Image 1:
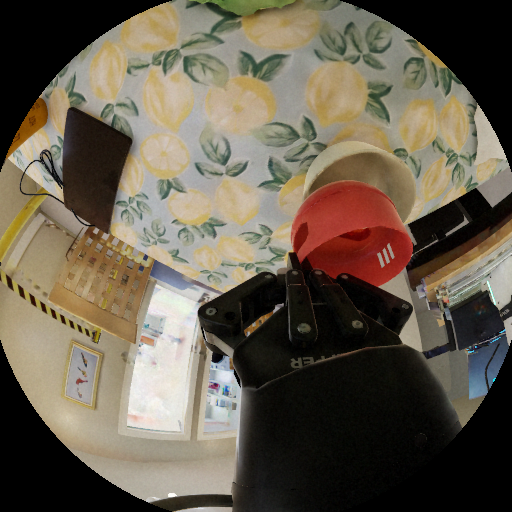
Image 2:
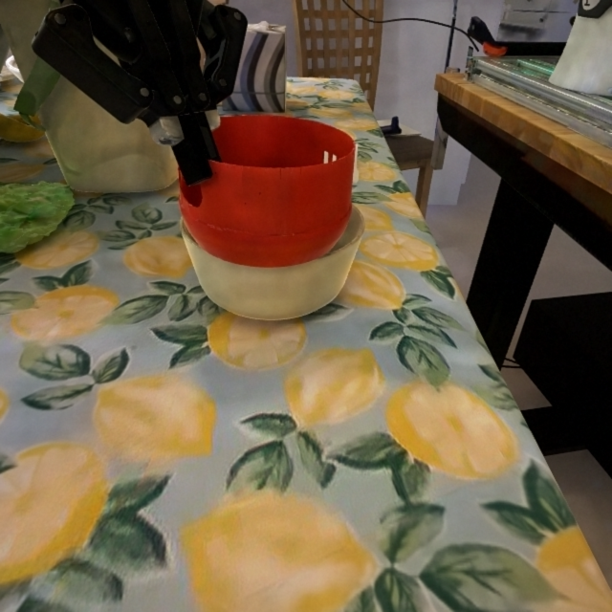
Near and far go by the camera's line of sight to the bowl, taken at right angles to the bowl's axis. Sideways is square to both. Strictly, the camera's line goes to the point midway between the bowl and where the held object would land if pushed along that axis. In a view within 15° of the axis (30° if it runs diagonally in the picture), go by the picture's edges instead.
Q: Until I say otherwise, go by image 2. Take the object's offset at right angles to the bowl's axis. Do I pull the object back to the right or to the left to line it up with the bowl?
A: right
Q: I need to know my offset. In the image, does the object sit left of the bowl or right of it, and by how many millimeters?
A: Left of it, 5.5 mm
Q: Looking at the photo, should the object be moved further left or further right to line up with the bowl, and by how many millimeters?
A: Further right, 5.5 mm
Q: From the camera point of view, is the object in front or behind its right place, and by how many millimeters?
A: In front, 28.9 mm
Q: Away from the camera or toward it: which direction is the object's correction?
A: Away from the camera.
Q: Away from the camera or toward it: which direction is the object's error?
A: Toward the camera.
